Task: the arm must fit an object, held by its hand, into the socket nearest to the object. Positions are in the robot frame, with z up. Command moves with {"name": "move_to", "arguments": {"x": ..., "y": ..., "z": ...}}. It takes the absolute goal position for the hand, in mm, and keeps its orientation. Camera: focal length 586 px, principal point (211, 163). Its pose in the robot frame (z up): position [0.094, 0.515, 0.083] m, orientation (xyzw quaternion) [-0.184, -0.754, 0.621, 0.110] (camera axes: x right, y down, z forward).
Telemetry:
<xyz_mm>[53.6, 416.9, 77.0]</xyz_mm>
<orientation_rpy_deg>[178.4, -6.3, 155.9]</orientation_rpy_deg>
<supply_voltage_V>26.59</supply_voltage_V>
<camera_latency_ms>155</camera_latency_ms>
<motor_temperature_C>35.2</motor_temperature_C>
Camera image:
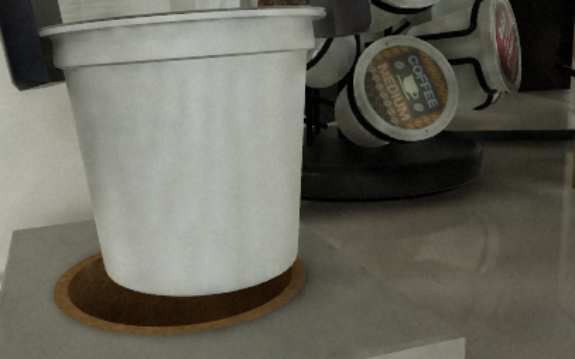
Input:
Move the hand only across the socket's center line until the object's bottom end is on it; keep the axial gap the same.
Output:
{"name": "move_to", "arguments": {"x": 57.2, "y": 414.5, "z": 77.0}}
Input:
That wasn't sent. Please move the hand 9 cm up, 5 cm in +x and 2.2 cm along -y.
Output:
{"name": "move_to", "arguments": {"x": 103.6, "y": 394.9, "z": 167.0}}
